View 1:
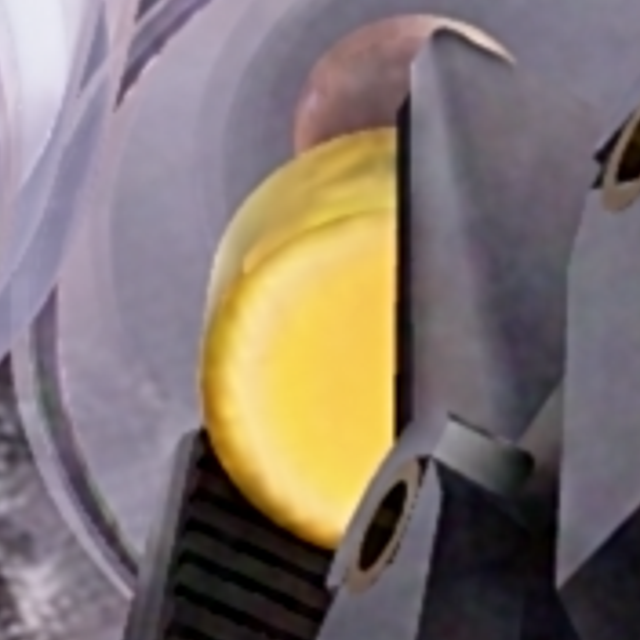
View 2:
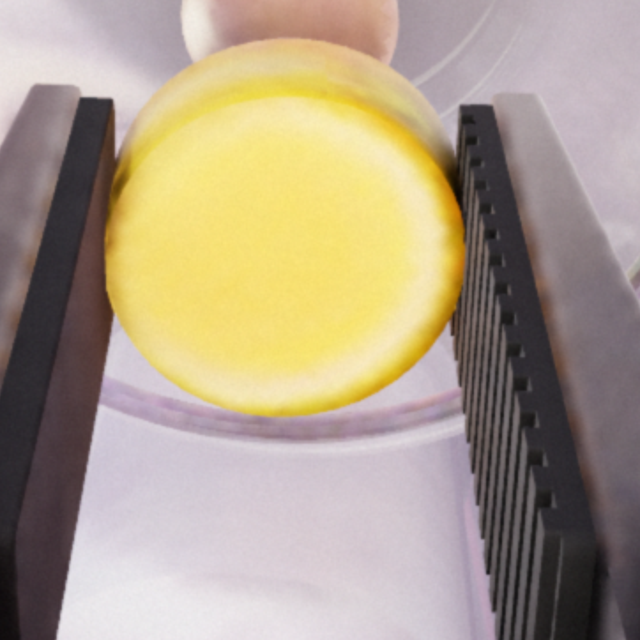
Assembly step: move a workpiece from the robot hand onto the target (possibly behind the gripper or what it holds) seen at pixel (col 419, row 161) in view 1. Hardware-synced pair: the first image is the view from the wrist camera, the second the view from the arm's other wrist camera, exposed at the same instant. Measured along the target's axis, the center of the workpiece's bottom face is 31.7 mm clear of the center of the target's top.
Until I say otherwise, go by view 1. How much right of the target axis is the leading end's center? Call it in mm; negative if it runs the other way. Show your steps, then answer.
Leading end at (399, 302), target at (419, 161)
Gap along the axis ≈ 31.7 mm
Pushed straight on, it lands at (390, 164)
Its miss has a component of 29.2 px left
Scale that way ≈ 10.22 px/mm
Offset = 29.2 / 10.22 = 2.9 mm
So: -2.9

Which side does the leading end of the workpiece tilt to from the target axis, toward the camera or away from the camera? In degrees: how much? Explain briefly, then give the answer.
If it were straight, the workpiece would be seen about 25° from end-on
It's seen about 29° from end-on
Its tail end leans 29 - 25 = 4° away from the camera, so its leading end points toward the camera
So: Toward, 4 degrees

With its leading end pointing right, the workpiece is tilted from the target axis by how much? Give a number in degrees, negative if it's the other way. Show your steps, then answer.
Leading end at (399, 302)
10 mm back along its center line: (407, 364)
If it were straight, that would be at (403, 358)
The difference has a component of 2.9 px right
At about 12.92 px/mm, that's 2.9 / 12.92 = 0.2 mm
Its tail end leans asin(0.2 / 10) = 1° that way, so its leading end points left
So: -1

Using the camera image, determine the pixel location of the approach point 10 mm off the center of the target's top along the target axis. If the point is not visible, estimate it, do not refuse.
(423, 200)

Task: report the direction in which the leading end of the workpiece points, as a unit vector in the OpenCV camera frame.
[-0.08, -0.44, 0.90]

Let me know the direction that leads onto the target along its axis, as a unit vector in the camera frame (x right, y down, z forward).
[-0.06, -0.39, 0.92]

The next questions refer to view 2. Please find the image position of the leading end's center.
(285, 194)

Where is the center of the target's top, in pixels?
(288, 43)

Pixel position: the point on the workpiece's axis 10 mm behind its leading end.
(283, 239)

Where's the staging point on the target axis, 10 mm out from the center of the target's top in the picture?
(282, 79)

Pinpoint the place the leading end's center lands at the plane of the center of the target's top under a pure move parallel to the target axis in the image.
(303, 63)

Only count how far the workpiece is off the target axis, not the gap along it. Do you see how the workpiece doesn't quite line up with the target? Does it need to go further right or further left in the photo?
It needs to go further left.

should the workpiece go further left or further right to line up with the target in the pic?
further left
